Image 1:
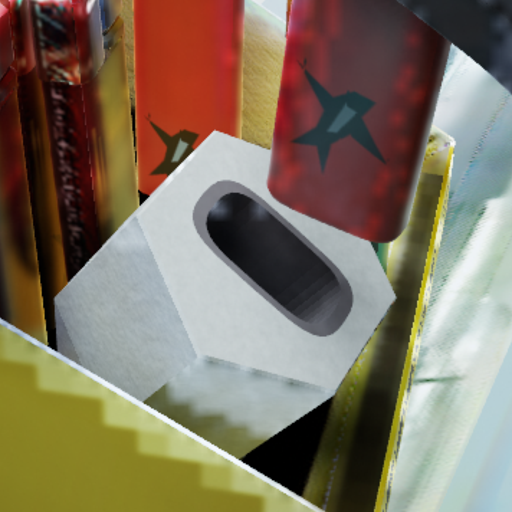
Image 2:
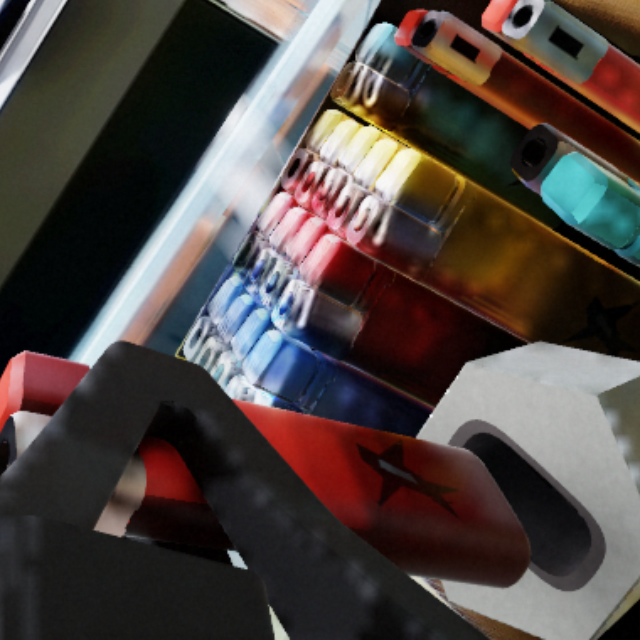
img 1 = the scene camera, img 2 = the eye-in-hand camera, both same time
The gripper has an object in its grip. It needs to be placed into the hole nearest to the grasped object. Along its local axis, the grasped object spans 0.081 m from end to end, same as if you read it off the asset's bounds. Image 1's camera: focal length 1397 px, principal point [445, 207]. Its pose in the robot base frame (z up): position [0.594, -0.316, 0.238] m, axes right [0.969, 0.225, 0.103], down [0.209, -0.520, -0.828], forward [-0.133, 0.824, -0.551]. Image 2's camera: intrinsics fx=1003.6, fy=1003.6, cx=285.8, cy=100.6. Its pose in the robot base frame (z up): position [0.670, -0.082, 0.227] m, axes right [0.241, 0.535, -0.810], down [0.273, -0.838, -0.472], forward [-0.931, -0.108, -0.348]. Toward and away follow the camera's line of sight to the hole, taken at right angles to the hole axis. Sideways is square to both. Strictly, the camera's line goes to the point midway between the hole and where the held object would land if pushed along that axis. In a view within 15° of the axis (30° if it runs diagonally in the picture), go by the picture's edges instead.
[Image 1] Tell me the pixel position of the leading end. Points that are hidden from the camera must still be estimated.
[336, 208]
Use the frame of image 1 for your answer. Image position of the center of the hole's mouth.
[275, 257]
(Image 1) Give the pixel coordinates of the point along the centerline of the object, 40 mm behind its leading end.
[375, 2]
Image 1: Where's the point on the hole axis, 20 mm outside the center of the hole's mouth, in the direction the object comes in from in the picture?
[340, 202]
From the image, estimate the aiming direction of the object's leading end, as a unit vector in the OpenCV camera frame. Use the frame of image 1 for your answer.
[-0.19, 0.72, 0.67]
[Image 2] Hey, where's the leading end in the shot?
[491, 517]
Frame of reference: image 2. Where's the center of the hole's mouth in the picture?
[519, 502]
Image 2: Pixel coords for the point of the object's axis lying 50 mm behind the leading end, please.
[215, 467]
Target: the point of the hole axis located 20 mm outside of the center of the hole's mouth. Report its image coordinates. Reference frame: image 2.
[464, 534]
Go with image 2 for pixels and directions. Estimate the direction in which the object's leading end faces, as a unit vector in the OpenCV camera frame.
[0.84, 0.32, 0.44]
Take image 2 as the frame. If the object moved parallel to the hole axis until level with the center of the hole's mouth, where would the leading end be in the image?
[532, 493]
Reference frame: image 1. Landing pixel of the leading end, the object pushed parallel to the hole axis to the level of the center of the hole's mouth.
[286, 250]
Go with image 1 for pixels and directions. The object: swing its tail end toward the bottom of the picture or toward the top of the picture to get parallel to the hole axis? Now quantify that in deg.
down, 27.5 degrees
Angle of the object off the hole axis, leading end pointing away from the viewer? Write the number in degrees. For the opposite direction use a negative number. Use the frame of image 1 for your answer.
4.5
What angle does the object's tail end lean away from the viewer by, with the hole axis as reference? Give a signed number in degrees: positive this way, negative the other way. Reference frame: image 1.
-4.5
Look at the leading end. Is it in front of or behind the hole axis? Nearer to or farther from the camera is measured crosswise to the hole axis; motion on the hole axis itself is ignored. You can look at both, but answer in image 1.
behind
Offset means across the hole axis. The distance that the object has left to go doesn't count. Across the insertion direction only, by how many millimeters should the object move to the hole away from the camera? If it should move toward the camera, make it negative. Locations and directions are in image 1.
-3.0 mm
